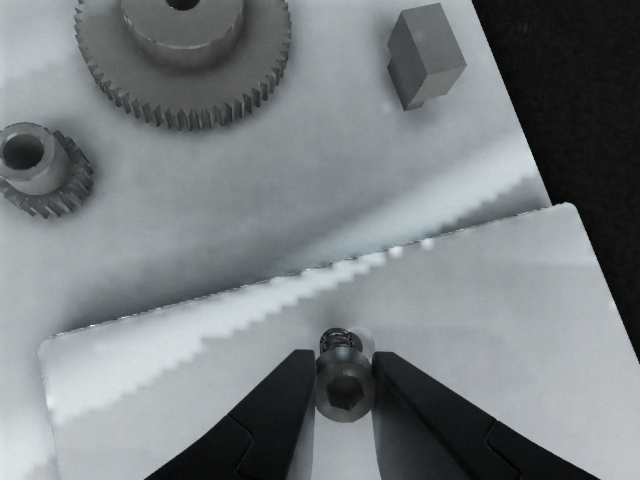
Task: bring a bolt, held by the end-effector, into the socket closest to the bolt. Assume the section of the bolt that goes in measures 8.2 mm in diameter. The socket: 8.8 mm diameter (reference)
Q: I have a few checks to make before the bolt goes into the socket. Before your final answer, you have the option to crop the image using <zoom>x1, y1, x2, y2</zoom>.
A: <zoom>290, 260, 420, 390</zoom>
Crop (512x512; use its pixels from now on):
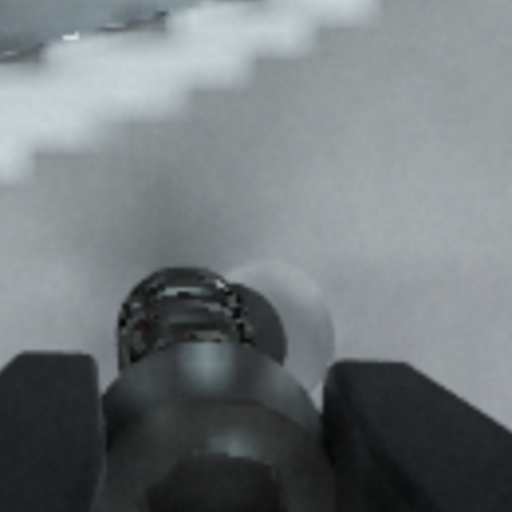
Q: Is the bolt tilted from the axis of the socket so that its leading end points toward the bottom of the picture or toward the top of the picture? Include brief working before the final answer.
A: Leading end at (182, 327)
20 mm back along its center line: (203, 454)
If it were straight, that would be at (246, 304)
The difference has a component of 148.7 px toward the bottom of the picture
At about 19.47 px/mm, that's 148.7 / 19.47 = 7.6 mm
Its tail end leans asin(7.6 / 20) = 22° that way, so its leading end points toward the top of the picture
Answer: Up
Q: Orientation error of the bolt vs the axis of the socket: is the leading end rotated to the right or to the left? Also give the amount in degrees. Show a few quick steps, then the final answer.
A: Leading end at (182, 327)
20 mm back along its center line: (203, 454)
If it were straight, that would be at (246, 304)
The difference has a component of 38.9 px to the left
At about 18.7 px/mm, that's 38.9 / 18.7 = 2.1 mm
Its tail end leans asin(2.1 / 20) = 6° that way, so its leading end points to the right
Answer: 6° right
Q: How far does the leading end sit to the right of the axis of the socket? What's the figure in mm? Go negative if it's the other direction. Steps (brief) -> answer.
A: Leading end at (182, 327), socket at (265, 333)
Gap along the axis ≈ 6.3 mm
Pushed straight in, it lands at (165, 333)
Its miss has a component of 100.7 px to the left
Scale that way ≈ 15.12 px/mm
Offset = 100.7 / 15.12 = 6.7 mm
Answer: -6.7
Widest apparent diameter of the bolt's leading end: 135 px
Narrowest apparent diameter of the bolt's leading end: 127 px
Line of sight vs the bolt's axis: 19°
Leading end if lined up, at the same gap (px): (287, 327)
